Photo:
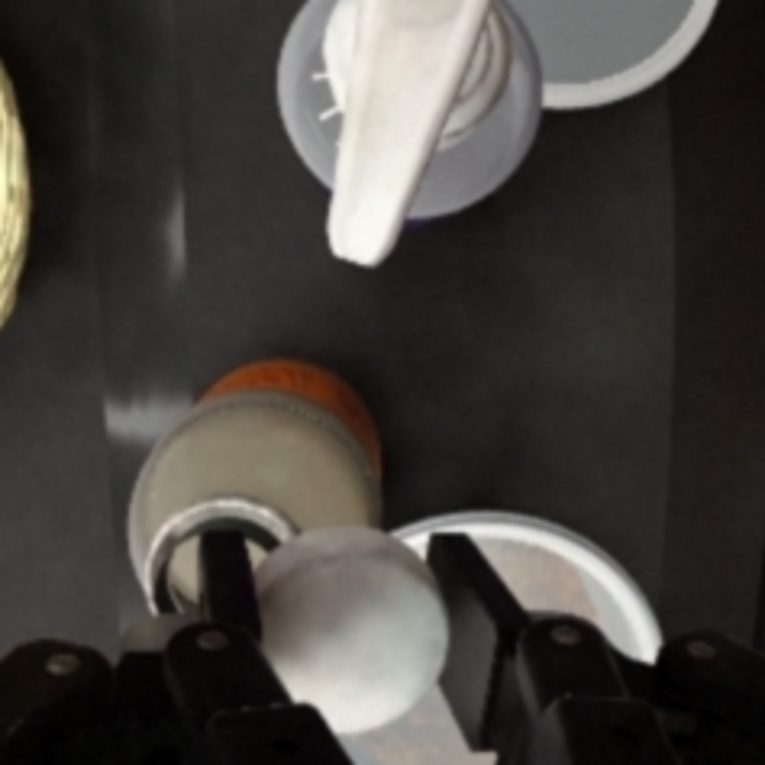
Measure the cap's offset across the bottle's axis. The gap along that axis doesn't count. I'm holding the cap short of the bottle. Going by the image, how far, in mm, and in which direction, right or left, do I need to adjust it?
21 mm, left

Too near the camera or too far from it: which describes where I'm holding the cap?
Too near the camera.

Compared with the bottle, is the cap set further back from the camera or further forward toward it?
Further forward

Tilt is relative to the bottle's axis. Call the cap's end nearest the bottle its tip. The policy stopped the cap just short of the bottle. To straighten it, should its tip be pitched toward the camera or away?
Its tip should be pitched away from the camera.

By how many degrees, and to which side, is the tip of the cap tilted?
12° to the left

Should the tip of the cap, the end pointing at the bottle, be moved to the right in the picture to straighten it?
Yes

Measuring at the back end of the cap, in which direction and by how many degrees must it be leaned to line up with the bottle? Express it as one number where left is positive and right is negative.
+12°
